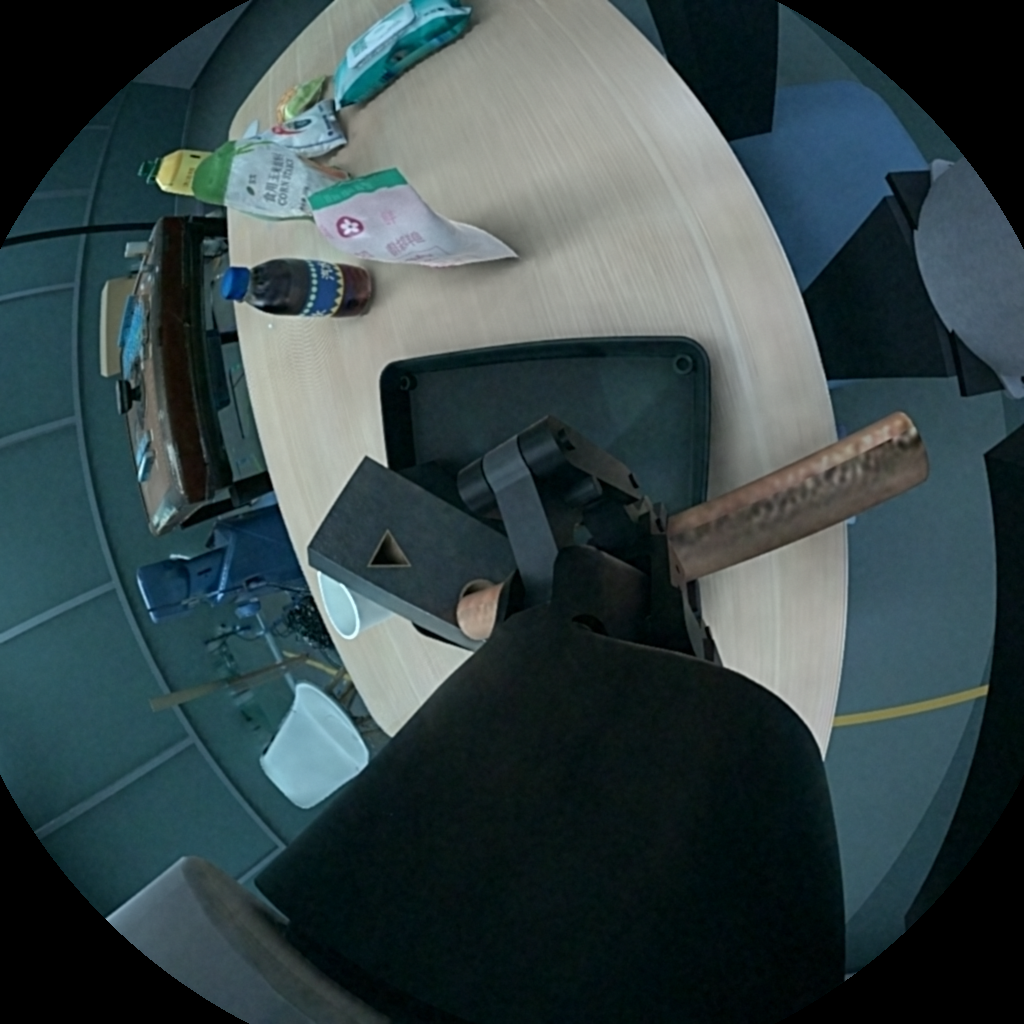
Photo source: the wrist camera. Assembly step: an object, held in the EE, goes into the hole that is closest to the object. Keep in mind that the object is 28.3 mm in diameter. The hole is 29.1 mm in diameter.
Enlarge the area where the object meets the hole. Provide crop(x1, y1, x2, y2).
crop(390, 540, 540, 690)
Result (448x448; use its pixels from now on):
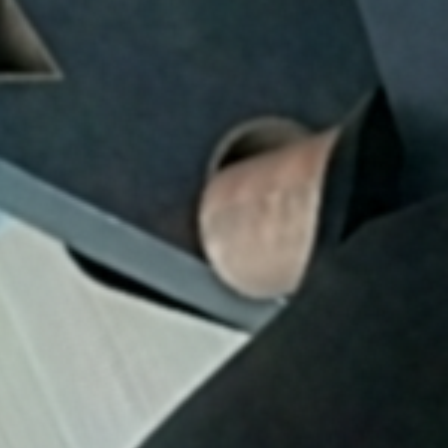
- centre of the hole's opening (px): (277, 189)
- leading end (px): (251, 231)
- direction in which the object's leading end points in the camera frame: [-0.71, 0.37, 0.59]
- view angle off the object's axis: 42.7°
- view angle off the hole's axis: 24.4°
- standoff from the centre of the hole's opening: 0.0151 m
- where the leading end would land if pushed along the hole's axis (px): (225, 239)

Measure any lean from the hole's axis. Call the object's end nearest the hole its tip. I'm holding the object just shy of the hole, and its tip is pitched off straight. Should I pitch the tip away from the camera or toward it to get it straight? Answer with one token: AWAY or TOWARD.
AWAY

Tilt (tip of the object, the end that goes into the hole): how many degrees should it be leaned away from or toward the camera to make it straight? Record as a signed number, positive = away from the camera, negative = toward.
20.0°

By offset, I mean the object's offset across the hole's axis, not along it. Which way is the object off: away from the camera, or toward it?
toward

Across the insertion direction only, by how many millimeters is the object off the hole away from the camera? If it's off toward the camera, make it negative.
-15.5 mm
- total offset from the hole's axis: 0.0168 m
